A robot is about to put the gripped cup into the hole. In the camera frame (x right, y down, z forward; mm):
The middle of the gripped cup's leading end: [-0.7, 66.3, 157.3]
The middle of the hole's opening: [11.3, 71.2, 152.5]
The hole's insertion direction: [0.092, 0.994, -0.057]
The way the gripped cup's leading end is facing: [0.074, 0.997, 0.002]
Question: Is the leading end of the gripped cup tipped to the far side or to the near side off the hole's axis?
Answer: Far side
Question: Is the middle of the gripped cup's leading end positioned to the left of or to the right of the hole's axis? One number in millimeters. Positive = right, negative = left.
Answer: -11.6
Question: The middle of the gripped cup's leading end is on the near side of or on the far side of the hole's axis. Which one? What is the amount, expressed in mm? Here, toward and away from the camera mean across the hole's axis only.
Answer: Far side, 4.5 mm
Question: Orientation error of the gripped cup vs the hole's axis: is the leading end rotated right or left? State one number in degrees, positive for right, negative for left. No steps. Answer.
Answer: -1
